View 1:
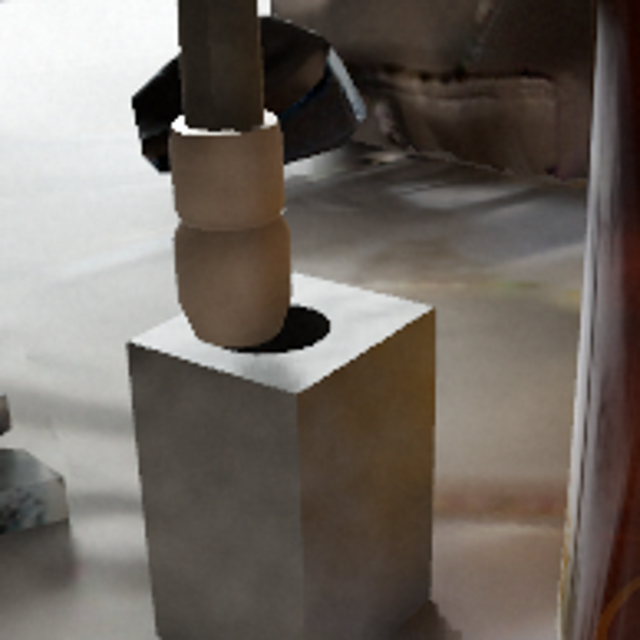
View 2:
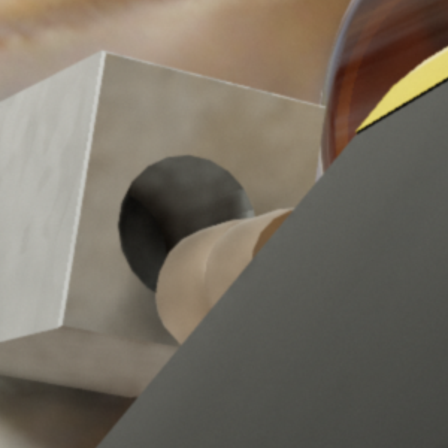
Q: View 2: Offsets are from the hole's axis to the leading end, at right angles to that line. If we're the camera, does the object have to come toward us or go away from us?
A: away from us
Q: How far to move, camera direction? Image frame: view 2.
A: 1.9 mm away from the camera.
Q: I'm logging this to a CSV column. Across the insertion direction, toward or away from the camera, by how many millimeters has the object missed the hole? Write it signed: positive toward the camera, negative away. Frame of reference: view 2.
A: 1.9
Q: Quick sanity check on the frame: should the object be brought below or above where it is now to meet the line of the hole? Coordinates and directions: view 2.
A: Above
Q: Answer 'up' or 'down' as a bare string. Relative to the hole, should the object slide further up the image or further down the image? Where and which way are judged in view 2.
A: up
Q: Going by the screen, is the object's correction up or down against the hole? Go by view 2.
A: The correction is up on the screen.
